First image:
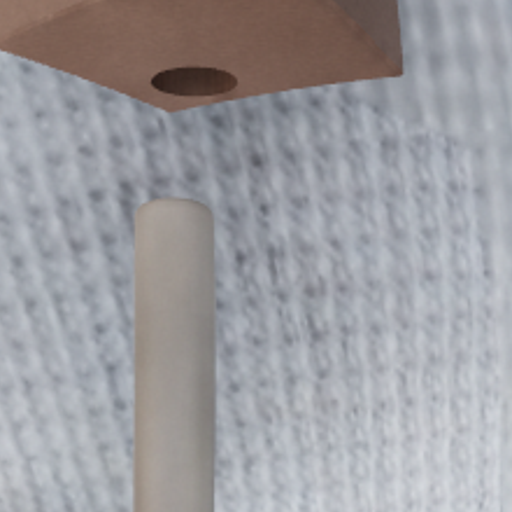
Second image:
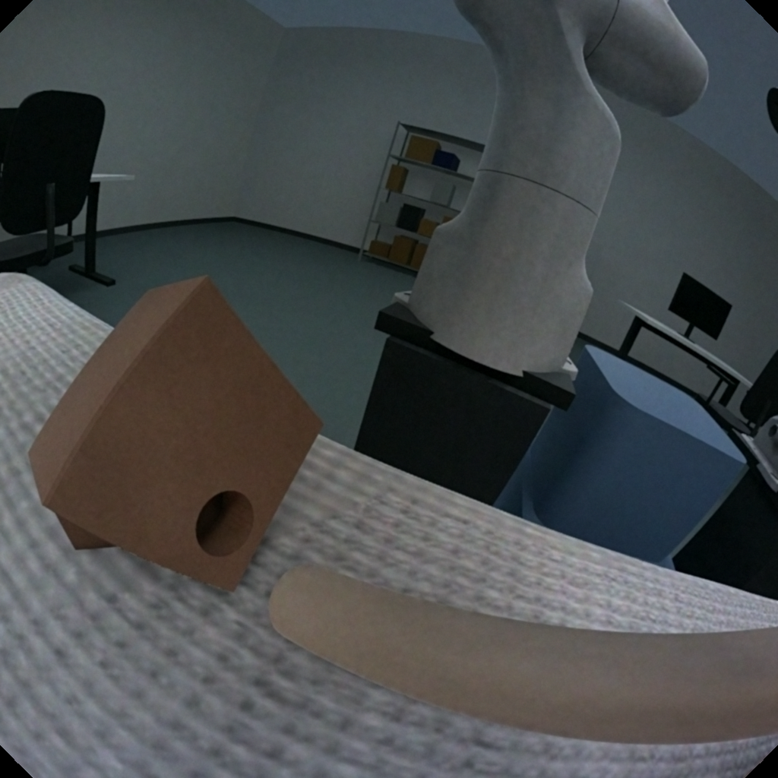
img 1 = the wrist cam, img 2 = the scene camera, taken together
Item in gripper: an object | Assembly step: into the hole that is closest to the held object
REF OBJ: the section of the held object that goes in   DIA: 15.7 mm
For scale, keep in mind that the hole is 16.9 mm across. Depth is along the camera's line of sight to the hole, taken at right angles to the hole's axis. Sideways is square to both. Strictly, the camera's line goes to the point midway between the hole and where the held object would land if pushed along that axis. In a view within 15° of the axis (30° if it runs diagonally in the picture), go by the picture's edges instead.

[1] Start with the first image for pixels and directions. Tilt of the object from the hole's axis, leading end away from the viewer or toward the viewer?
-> away
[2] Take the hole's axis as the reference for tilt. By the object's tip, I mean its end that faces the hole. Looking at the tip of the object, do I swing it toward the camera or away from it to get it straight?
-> Toward
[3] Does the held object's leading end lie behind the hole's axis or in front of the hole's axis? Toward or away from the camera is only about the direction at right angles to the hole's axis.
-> behind
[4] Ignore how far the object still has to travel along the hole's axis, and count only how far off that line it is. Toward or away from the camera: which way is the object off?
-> Away from the camera
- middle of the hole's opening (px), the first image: (194, 82)
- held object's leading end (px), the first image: (174, 206)
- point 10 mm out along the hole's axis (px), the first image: (195, 128)
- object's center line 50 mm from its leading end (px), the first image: (174, 460)
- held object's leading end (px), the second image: (295, 597)
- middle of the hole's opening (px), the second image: (226, 524)
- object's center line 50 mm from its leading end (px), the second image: (580, 683)
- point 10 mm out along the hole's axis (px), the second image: (253, 541)
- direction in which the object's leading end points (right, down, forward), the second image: [-0.84, 0.02, 0.54]
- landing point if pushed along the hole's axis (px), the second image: (216, 546)
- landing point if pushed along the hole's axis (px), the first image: (172, 88)
